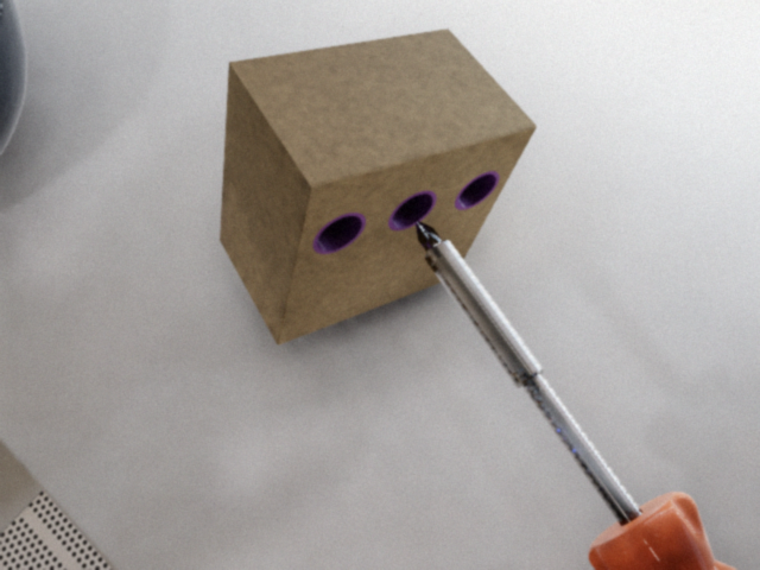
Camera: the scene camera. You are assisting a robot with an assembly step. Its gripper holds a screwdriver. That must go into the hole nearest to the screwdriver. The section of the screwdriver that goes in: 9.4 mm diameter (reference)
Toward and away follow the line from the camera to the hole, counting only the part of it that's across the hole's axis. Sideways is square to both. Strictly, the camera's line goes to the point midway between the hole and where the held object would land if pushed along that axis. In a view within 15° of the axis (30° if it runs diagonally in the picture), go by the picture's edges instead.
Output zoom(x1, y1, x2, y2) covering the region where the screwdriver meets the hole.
zoom(360, 140, 520, 300)
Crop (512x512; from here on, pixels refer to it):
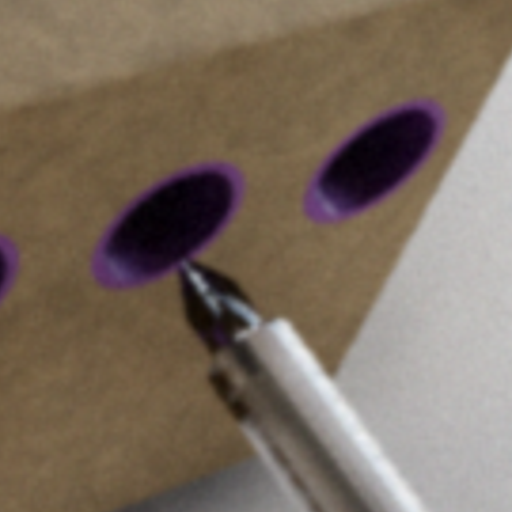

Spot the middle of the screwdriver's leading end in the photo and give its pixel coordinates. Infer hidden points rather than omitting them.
[182, 262]

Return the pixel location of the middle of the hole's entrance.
[168, 227]

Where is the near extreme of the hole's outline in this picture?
[147, 197]

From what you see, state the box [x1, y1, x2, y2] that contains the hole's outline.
[103, 171, 233, 279]

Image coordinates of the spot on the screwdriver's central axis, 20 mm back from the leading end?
[297, 420]

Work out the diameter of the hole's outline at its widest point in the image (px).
154 px

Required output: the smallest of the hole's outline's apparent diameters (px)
71 px

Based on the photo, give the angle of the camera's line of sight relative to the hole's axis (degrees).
62°

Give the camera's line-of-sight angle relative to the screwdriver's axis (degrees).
67°

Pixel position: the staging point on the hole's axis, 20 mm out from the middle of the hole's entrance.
[281, 381]

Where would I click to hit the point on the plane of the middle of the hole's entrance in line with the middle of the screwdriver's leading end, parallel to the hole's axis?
[167, 241]

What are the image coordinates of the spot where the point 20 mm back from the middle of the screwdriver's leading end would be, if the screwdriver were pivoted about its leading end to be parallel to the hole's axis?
[295, 416]

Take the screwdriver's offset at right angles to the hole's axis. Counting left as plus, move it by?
-1 mm

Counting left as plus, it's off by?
1 mm

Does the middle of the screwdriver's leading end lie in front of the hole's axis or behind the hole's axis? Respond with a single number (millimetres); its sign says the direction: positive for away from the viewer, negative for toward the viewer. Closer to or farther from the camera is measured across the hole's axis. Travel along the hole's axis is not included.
2
